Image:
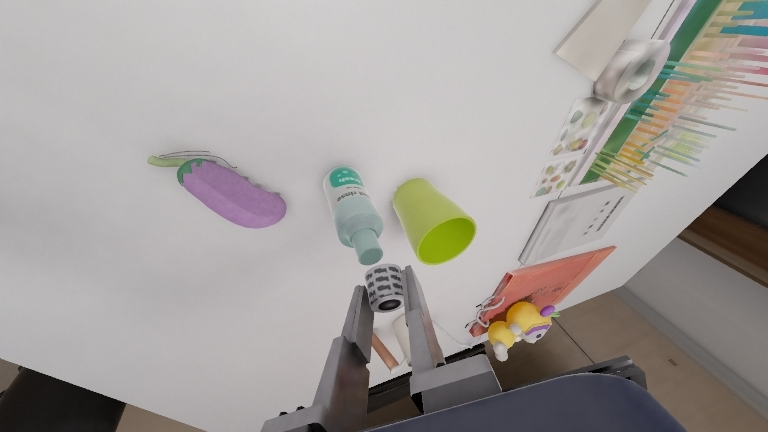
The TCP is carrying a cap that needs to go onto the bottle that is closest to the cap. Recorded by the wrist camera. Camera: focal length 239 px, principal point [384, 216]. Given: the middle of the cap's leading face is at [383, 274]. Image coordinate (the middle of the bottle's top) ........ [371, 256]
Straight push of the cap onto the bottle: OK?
Not yet. Swing the cap's rear end 8° right and 3° towards the camera, pivoting on its leading end. Shift the cap 3.6 mm left and 1.9 mm towards the camera. Then guide it straight on.
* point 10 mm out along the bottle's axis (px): [374, 266]
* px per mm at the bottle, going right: 1.3
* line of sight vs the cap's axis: 59°
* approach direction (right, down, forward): [-0.32, -0.61, 0.73]
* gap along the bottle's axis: 17.7 mm
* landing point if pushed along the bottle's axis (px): [375, 256]
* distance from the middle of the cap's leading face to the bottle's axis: 4.1 mm
